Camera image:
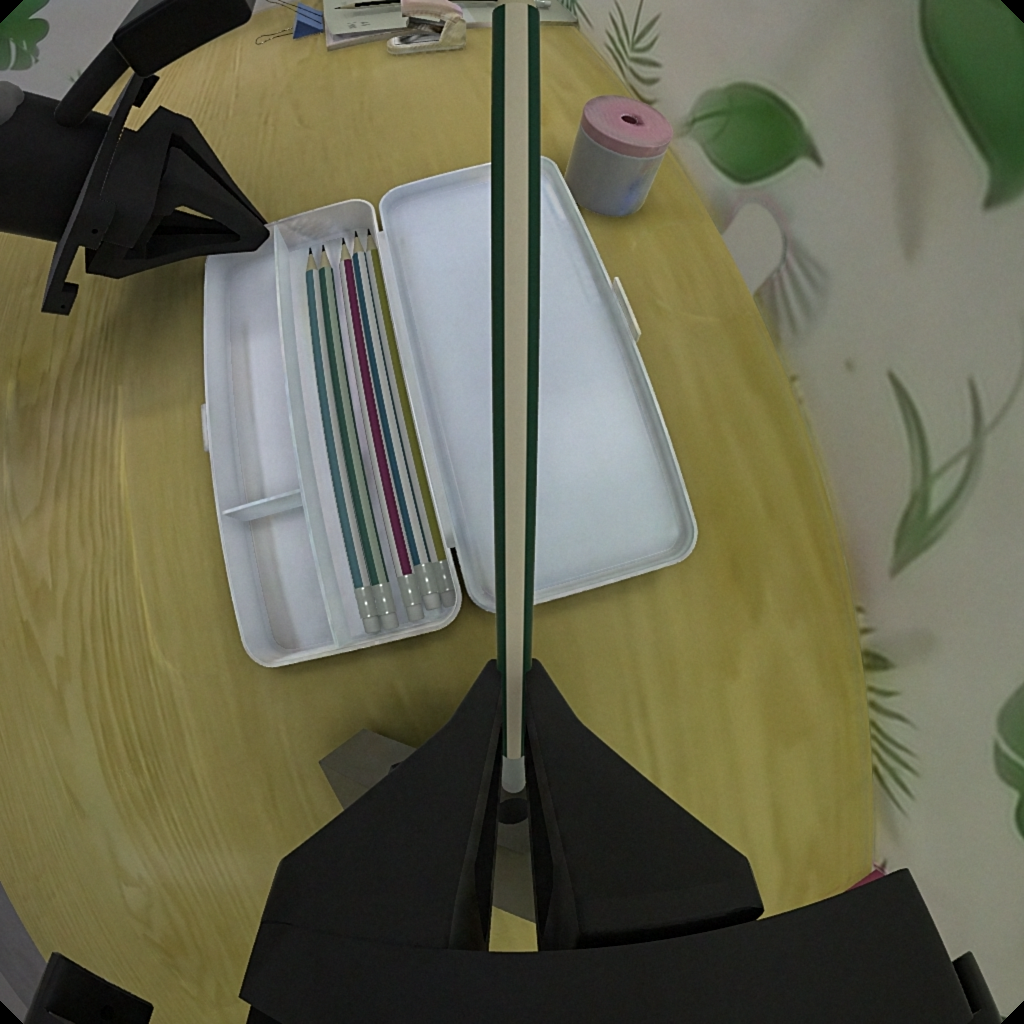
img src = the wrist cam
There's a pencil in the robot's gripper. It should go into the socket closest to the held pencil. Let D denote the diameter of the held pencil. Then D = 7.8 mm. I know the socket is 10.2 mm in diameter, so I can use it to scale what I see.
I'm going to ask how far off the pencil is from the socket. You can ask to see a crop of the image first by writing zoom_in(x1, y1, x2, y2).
zoom_in(420, 690, 570, 840)
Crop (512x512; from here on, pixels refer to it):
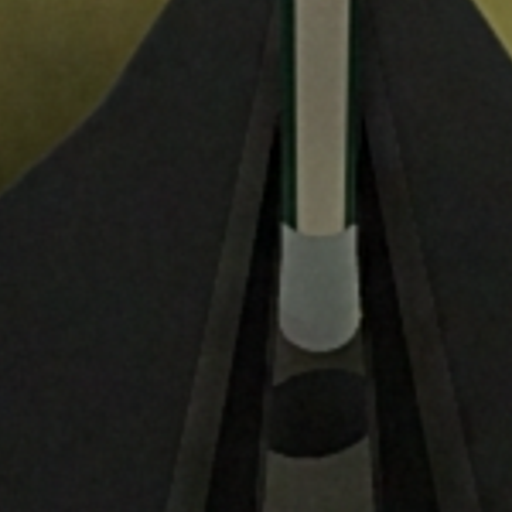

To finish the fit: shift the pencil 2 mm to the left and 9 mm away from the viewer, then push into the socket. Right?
No. That move goes the wrong way. Tilt the pencil's tail end 9° to the left and 16° away from the viewer, pivoting on its leading end. Move the pencil 2 mm to the left and 9 mm toward the viewer. Then slide it straight in.

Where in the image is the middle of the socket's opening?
[317, 412]

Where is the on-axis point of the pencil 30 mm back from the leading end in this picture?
[320, 102]

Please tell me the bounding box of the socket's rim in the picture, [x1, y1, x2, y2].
[252, 368, 382, 458]

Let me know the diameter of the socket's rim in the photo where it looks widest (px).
130 px

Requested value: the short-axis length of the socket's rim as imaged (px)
88 px

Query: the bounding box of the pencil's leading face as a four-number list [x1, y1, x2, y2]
[279, 291, 358, 355]

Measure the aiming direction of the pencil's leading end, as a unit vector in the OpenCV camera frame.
[0.00, 0.90, 0.44]

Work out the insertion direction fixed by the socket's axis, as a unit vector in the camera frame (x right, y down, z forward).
[0.21, 0.96, 0.20]

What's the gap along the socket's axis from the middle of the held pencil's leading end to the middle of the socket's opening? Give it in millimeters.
2 mm

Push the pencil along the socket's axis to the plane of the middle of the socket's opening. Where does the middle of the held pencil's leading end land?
[323, 336]
